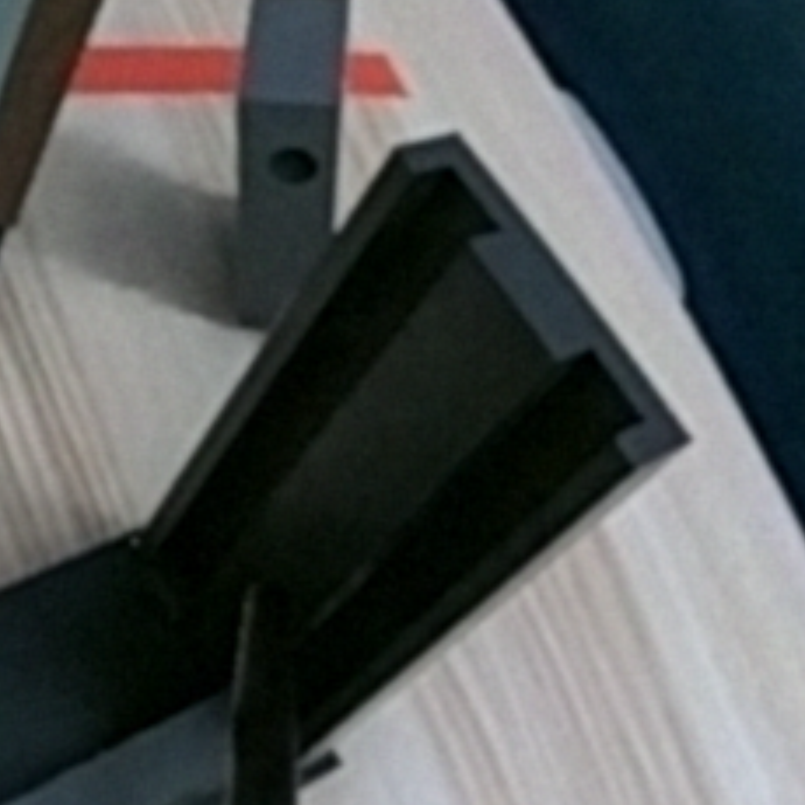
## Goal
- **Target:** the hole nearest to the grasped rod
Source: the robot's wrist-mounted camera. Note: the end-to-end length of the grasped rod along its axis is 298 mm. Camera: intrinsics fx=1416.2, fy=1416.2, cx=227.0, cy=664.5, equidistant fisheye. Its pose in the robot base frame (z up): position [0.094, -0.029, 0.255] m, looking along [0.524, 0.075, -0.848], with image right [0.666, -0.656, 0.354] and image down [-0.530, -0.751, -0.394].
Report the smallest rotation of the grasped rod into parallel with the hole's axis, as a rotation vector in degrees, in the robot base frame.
[9, -11, 1]
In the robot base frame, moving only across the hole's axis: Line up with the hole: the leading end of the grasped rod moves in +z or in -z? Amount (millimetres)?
+z, 4.1 mm
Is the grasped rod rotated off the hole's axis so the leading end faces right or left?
left
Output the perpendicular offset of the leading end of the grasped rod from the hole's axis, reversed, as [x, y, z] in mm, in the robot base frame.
[-3.5, 4.3, 4.1]
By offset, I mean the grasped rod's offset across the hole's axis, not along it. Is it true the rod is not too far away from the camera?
No
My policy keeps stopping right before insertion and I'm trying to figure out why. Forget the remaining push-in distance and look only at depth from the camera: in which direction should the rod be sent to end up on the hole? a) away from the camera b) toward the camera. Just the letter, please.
b
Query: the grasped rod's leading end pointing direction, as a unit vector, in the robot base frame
[0.77, 0.59, -0.24]
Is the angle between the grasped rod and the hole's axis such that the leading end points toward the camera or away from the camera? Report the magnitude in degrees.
away, 14°
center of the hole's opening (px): (293, 166)
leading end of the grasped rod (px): (268, 588)
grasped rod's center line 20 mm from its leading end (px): (266, 675)
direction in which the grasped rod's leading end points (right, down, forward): [0.04, -0.76, 0.65]
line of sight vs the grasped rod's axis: 46°
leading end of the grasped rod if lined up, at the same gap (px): (247, 569)
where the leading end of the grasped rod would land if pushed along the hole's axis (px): (309, 187)
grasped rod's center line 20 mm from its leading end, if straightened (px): (257, 689)
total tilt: 14°
